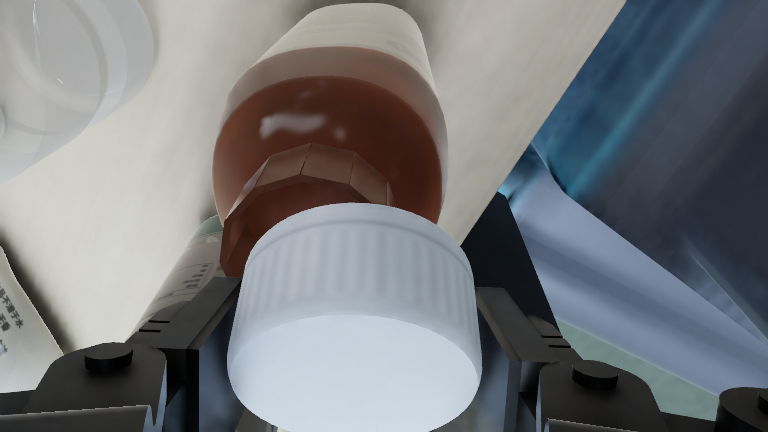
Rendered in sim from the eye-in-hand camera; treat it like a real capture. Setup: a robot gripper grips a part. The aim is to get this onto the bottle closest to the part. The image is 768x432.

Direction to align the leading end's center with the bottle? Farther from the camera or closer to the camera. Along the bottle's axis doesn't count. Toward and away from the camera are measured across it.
Farther
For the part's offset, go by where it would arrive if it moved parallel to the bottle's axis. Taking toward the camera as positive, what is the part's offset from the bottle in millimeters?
1.8 mm
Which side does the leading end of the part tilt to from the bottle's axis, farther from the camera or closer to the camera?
Closer
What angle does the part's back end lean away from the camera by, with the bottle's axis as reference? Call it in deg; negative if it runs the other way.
20
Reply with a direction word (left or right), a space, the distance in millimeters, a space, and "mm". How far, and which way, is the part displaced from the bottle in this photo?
right 9.4 mm
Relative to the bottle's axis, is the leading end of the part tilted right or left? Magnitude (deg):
4° left
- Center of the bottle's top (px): (309, 259)
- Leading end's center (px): (359, 278)
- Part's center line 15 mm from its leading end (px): (355, 353)
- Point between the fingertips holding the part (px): (357, 345)
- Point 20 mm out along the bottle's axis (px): (293, 321)
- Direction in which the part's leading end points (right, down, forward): [0.01, -0.71, 0.70]
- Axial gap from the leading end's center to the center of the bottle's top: 6.9 mm
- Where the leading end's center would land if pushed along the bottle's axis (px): (361, 259)
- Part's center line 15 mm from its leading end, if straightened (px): (354, 329)
